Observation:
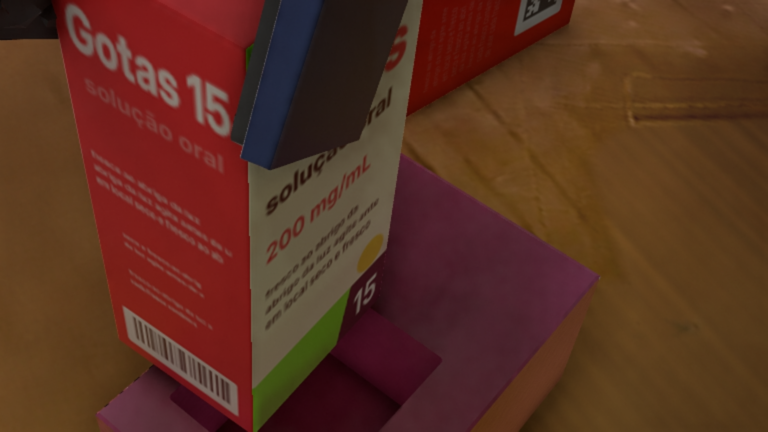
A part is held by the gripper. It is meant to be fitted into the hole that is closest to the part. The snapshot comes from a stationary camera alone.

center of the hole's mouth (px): (309, 378)
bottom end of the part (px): (253, 318)
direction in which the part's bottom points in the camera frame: [-0.09, 0.66, 0.75]
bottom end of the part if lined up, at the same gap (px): (309, 373)
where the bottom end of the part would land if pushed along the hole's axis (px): (253, 322)

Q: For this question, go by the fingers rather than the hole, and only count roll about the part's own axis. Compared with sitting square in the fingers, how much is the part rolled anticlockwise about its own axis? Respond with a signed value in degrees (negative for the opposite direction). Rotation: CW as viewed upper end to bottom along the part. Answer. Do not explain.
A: -8

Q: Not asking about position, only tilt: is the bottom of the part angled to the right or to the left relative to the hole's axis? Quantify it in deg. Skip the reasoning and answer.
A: 2° left

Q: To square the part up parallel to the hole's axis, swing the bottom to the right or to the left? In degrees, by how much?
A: 2° right

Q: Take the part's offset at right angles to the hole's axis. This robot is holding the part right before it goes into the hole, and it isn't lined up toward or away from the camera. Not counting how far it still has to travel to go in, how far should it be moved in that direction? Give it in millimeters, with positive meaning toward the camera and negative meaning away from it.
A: +13 mm

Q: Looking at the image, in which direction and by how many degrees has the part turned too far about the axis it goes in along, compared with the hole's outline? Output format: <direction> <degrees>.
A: counterclockwise 4

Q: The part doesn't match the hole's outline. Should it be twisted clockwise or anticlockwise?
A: clockwise

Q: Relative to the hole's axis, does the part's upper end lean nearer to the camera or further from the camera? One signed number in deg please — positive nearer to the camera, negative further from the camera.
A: -1

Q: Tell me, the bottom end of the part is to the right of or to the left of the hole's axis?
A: left
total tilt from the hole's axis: 2°
